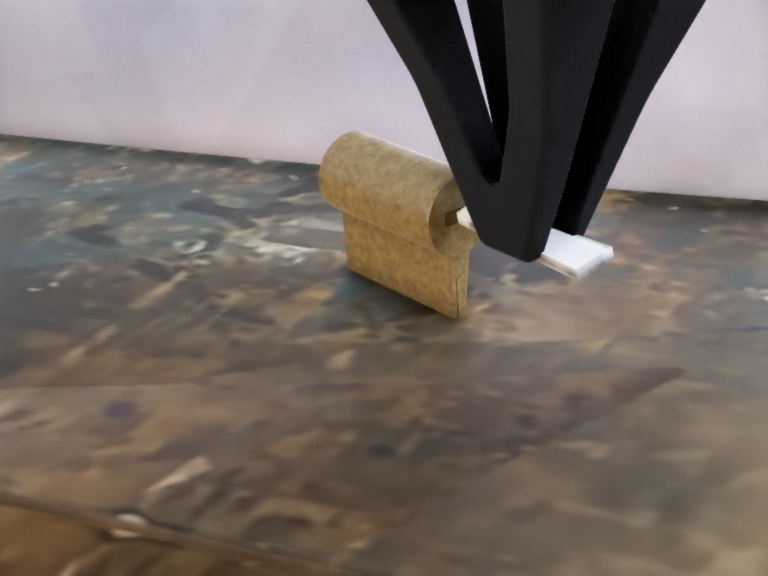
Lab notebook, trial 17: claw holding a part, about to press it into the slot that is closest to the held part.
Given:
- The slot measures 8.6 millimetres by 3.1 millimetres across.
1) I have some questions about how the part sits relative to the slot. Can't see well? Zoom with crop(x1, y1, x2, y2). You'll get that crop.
crop(420, 150, 520, 250)
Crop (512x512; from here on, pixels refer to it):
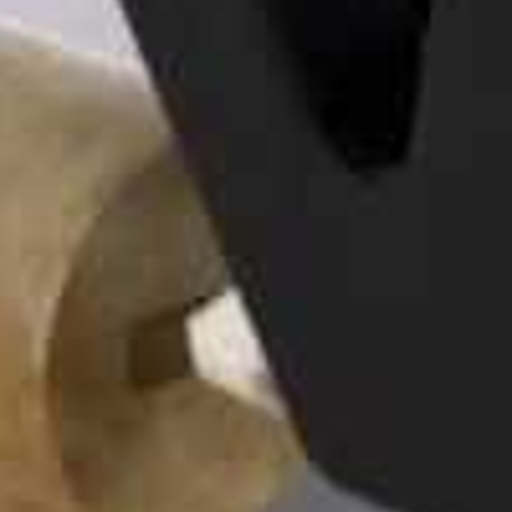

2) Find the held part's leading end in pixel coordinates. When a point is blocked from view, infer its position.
[230, 308]

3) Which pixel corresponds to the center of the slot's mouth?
[210, 332]

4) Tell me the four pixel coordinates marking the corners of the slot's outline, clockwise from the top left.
[126, 321], [293, 267], [292, 342], [126, 397]

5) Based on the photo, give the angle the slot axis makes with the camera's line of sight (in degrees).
46°

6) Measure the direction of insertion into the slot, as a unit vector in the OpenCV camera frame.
[-0.63, -0.30, 0.72]

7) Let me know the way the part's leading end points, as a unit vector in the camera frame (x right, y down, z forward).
[-0.58, -0.29, 0.76]

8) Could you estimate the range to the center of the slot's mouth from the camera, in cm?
32.4 cm

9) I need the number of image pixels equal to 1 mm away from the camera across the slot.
18.2

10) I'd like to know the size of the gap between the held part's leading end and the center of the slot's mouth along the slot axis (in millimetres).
1.7 mm

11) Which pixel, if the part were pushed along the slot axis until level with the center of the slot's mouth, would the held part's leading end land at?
[199, 296]

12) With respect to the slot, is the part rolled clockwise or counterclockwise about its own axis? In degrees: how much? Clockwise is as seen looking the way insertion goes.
counterclockwise, 12°

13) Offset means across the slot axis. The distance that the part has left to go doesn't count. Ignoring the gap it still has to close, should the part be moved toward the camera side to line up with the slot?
No

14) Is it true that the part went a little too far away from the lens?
No
